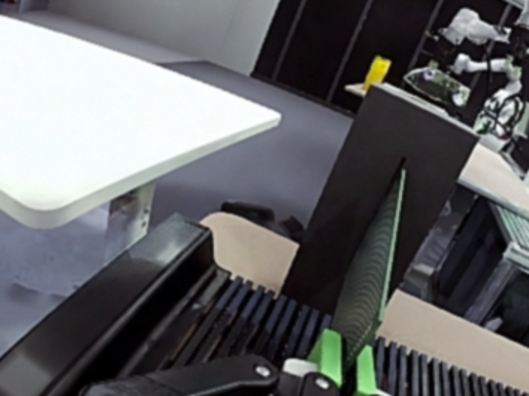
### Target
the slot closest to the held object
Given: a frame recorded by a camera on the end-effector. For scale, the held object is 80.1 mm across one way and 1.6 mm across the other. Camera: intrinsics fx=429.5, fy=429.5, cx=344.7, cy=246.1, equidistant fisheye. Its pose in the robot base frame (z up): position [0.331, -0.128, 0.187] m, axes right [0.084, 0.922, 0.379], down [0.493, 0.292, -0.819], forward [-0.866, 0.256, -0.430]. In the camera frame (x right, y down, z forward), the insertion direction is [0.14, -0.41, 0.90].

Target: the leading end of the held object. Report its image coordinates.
[374, 224]
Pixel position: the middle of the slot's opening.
[376, 214]
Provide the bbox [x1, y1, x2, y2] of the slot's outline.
[348, 156, 406, 267]
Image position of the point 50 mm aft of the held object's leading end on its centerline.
[361, 274]
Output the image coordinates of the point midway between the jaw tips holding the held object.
[338, 358]
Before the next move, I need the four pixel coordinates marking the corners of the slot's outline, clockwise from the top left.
[402, 156], [406, 158], [351, 267], [348, 266]
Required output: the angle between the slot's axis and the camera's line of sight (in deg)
20°
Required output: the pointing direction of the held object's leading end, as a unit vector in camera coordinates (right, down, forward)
[0.18, -0.55, 0.82]
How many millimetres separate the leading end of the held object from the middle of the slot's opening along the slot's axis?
Can't tell exactly at this size: probably 4 to 31 mm. A closer look would help.
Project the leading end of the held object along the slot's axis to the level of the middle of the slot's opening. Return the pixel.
[375, 217]
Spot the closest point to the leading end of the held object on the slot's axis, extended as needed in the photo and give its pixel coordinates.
[374, 221]
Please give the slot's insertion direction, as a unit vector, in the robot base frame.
[-0.97, 0.24, 0.00]
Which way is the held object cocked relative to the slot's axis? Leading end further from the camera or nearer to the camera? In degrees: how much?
Nearer, 10°
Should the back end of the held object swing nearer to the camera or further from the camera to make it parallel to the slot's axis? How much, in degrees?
Nearer, 10°
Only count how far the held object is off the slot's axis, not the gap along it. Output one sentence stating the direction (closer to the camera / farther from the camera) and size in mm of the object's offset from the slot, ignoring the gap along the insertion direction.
The object is 1.9 mm farther from the camera.
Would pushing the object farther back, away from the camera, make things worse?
Yes
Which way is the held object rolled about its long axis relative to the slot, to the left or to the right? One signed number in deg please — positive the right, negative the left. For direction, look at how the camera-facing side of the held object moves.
1
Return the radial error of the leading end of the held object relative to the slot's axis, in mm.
1.9 mm
